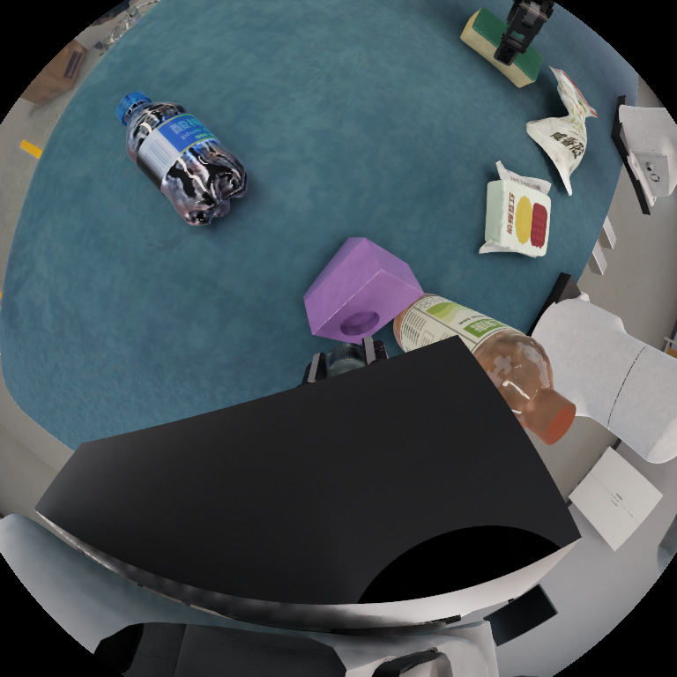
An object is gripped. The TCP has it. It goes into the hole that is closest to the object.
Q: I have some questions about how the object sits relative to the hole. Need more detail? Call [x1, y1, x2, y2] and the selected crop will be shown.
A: [260, 250, 410, 400]
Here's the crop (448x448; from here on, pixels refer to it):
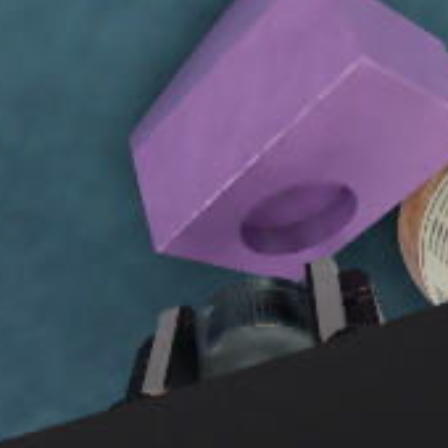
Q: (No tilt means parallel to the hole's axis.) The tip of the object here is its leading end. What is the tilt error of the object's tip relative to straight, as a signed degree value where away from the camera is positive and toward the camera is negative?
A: +21°
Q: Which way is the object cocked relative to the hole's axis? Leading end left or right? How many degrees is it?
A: 7° right
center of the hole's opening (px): (299, 220)
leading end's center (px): (260, 324)
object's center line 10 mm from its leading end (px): (263, 353)
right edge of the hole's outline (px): (357, 200)
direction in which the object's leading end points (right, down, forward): [-0.05, -0.64, 0.77]
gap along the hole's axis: 25.5 mm
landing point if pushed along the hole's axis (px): (234, 238)
